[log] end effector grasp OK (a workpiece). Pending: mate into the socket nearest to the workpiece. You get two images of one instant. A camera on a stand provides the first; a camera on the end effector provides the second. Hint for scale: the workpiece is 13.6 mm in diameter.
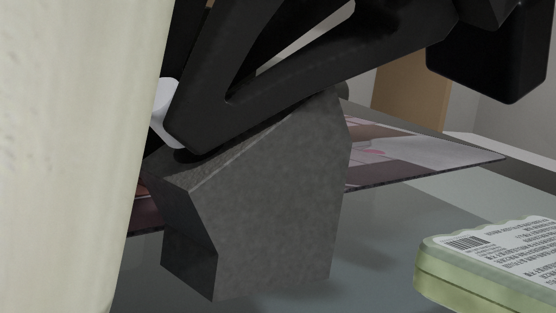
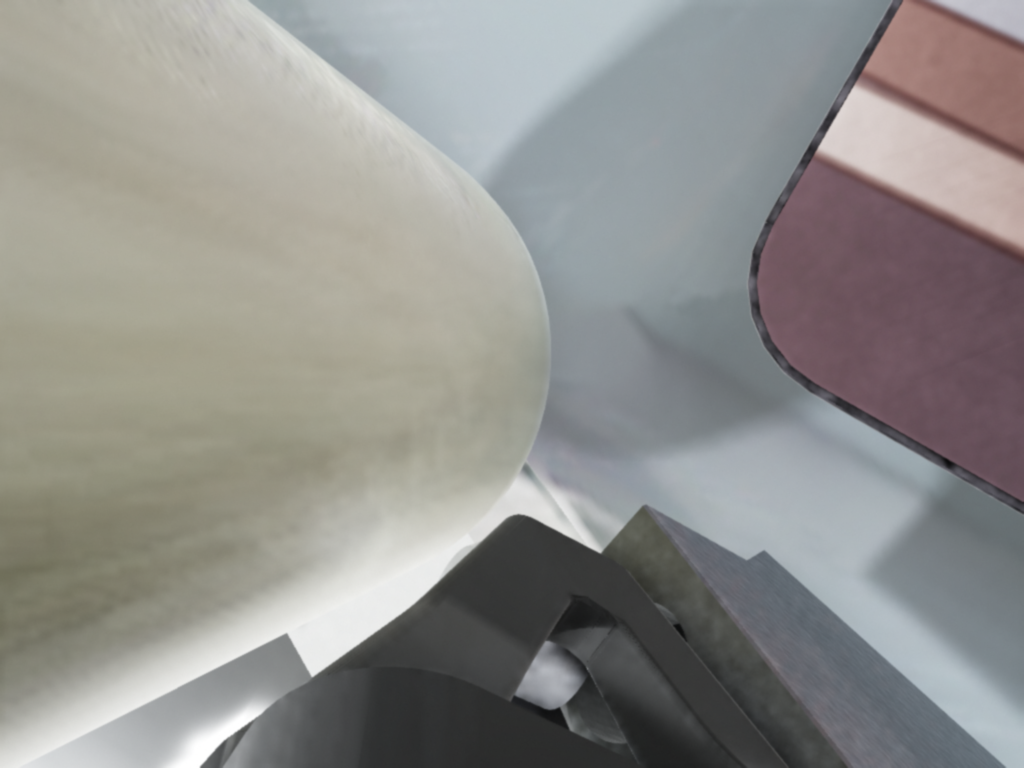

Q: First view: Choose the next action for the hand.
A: Swing the workpiece's tail end 13° right and 16° farther from the camera, pivoting on its leading end. Move the workpiece 1.2 mm right and 1.6 mm farther from the camera. Then slide it straight in.

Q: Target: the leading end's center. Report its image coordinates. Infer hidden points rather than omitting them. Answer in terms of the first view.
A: [185, 127]

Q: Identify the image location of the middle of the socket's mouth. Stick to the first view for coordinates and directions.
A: [199, 146]

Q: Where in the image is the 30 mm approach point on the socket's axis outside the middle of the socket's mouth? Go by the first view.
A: [154, 49]

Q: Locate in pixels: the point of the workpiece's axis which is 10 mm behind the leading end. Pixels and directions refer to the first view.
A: [165, 105]

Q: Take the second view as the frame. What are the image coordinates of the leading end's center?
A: [569, 646]

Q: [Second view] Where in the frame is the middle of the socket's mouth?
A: [629, 670]

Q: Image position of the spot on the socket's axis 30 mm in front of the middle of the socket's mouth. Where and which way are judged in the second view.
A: [428, 587]

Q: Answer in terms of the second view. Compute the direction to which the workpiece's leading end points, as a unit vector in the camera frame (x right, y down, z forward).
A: [0.85, 0.43, 0.31]

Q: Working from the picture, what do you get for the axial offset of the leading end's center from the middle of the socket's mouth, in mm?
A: 7.8

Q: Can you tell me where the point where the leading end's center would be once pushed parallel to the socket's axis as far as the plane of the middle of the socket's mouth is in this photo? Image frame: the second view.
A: [615, 666]

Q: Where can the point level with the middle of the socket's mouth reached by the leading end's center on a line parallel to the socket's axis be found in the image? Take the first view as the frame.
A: [196, 150]
